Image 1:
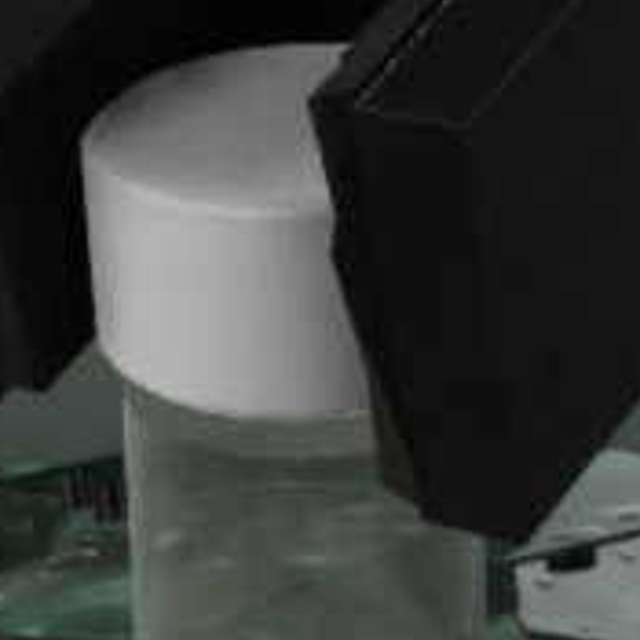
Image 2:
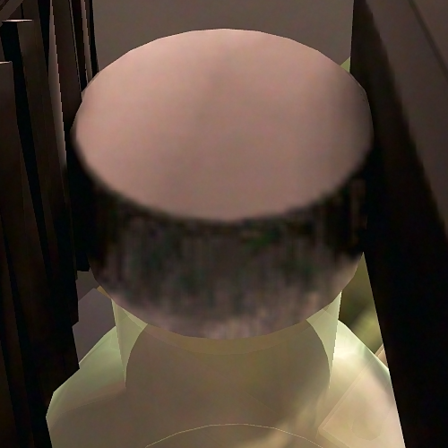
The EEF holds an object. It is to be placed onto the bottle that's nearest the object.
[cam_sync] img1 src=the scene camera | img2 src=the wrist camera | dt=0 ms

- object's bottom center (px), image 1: x=303, y=330
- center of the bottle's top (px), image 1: x=302, y=378
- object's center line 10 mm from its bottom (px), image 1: x=294, y=179
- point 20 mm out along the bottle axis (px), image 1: x=293, y=69
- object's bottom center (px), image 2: x=225, y=230
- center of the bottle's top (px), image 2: x=226, y=251
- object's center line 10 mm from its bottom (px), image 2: x=224, y=148
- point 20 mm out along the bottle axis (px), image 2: x=223, y=86
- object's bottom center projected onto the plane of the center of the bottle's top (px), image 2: x=225, y=253
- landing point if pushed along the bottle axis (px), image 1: x=304, y=377

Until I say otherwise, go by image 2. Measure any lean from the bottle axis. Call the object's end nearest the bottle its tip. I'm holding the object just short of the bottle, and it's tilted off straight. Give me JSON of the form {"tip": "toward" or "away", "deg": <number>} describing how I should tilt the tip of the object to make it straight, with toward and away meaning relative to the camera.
{"tip": "away", "deg": 2}

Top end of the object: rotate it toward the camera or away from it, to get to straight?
Toward

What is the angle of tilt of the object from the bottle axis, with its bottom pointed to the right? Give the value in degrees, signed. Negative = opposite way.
0

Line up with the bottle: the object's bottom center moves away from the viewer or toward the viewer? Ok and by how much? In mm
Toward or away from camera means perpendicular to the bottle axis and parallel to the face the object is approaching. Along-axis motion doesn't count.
0.2 mm away

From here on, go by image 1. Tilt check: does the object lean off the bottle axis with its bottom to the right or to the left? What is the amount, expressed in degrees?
2 degrees right

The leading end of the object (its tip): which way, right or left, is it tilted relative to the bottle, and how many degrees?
Right, 2°

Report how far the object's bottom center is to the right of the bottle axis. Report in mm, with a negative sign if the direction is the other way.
0.1
